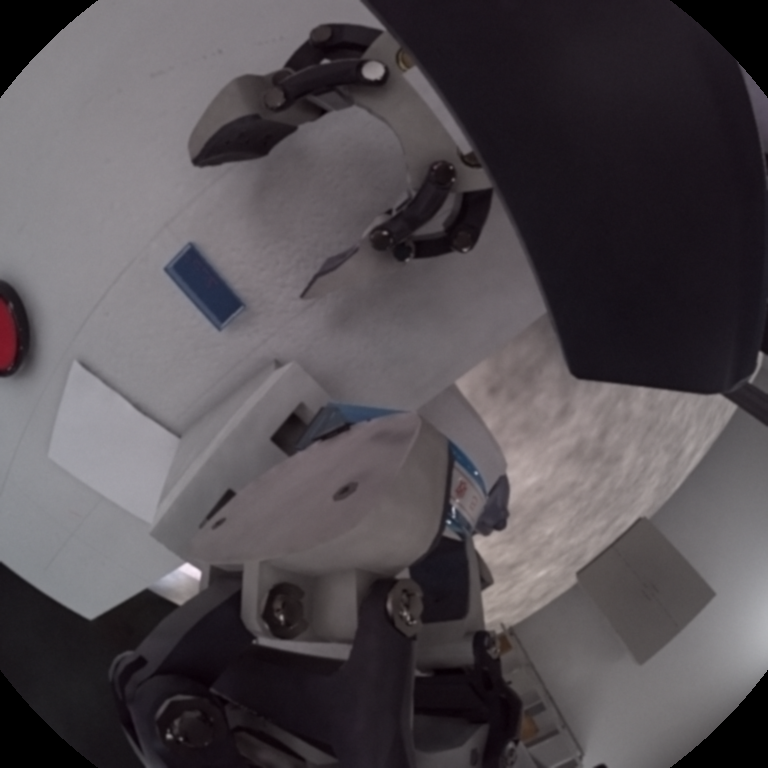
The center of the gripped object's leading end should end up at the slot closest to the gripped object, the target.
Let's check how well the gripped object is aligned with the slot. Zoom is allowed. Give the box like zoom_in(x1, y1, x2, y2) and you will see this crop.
zoom_in(160, 350, 490, 680)
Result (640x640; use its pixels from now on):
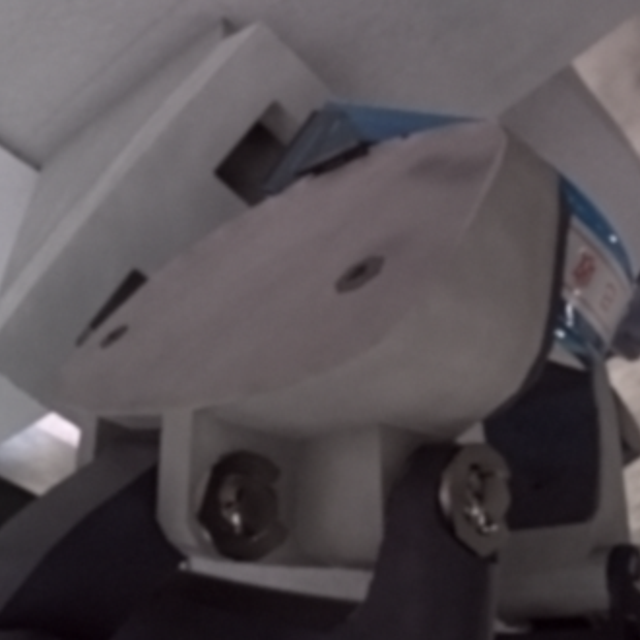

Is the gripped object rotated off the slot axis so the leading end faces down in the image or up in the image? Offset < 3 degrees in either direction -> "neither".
neither

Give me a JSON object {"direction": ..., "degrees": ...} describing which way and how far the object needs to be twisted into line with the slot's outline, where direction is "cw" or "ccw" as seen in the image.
{"direction": "cw", "degrees": 4}

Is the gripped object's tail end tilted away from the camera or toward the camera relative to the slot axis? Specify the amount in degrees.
away, 4 degrees

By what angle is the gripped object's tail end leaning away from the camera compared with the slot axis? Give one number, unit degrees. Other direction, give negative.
4

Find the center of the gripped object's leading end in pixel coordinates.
[367, 214]

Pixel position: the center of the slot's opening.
[320, 205]

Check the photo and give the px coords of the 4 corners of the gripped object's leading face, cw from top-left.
[312, 108], [458, 238], [417, 305], [257, 183]

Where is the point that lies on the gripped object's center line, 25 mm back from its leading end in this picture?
[444, 235]

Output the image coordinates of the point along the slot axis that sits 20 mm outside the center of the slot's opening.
[358, 215]

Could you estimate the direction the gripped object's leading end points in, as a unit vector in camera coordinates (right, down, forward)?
[-0.60, 0.04, 0.80]

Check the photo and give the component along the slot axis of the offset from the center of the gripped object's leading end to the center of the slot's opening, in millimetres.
25 mm

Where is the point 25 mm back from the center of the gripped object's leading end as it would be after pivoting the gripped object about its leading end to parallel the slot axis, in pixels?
[436, 230]

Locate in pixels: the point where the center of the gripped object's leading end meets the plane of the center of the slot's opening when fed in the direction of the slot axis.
[319, 203]

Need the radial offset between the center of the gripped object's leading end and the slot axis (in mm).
1 mm
